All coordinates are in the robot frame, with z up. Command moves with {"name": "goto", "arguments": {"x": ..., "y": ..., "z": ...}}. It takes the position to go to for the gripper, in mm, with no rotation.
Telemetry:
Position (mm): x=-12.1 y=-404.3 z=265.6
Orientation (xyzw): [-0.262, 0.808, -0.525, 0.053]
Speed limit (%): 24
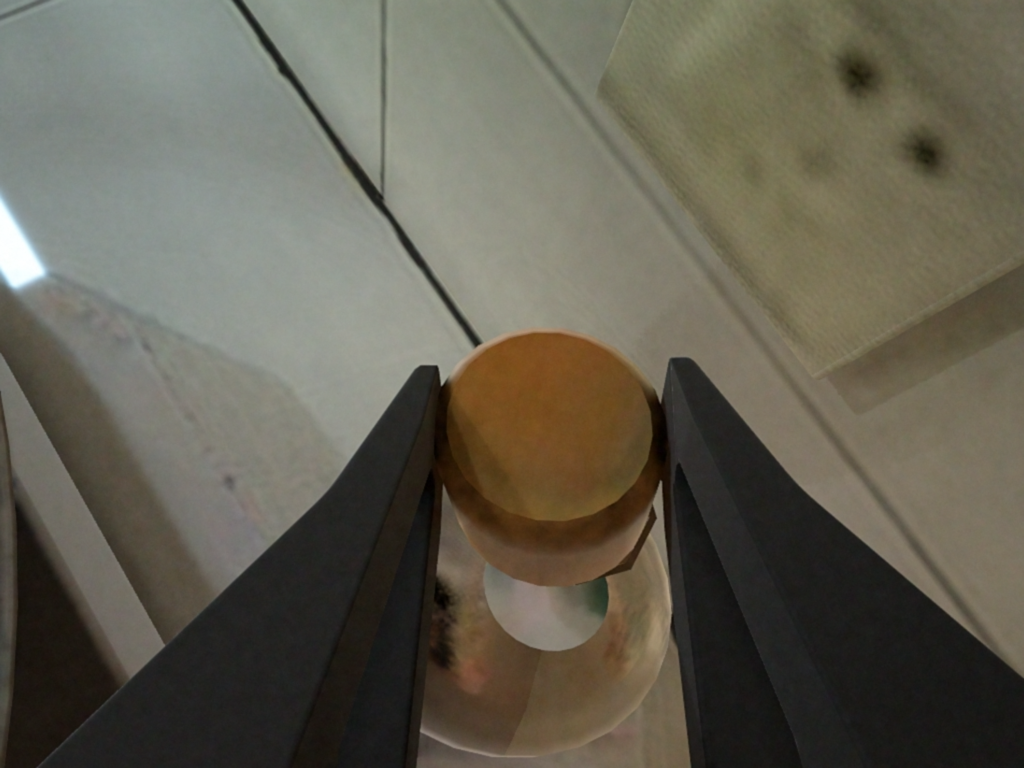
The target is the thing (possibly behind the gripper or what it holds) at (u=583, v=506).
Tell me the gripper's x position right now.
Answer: -12.1
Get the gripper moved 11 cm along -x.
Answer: {"name": "goto", "arguments": {"x": -122.1, "y": -404.3, "z": 265.6}}
